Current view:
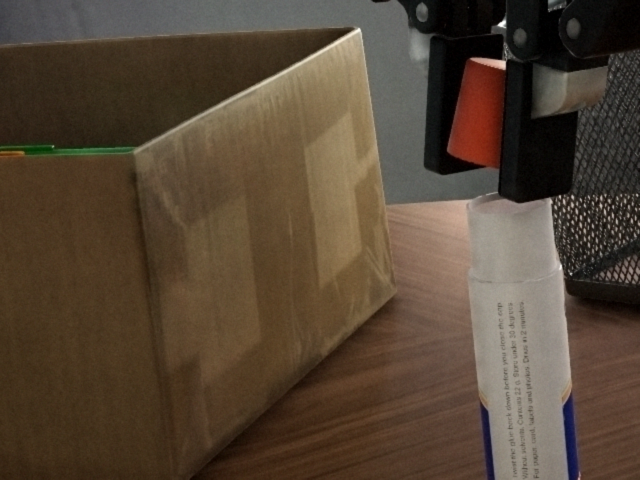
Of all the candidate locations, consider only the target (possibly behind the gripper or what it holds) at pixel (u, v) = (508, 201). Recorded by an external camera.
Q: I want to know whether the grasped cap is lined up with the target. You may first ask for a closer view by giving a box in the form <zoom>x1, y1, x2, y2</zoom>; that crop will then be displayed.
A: <zoom>410, 90, 590, 270</zoom>
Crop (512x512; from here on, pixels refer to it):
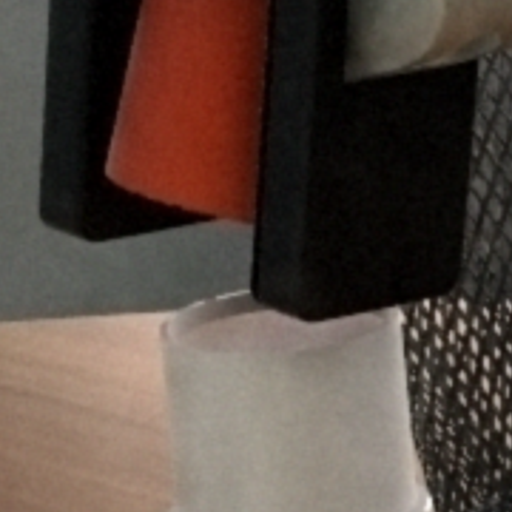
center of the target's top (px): (279, 318)
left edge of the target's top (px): (158, 329)
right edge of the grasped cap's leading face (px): (378, 230)
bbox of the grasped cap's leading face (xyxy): [104, 168, 378, 237]
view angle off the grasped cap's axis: 82 degrees
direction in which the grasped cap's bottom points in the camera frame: [-0.19, 0.96, 0.20]
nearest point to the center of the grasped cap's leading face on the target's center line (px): (269, 203)
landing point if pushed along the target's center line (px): (252, 317)
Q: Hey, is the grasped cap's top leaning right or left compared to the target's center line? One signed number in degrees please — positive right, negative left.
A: 17
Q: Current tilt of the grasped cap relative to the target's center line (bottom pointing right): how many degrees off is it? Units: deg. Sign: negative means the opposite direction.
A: -17
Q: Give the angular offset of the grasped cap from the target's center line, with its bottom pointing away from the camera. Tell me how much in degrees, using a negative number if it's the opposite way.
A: -6
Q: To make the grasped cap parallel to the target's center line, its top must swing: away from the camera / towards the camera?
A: towards
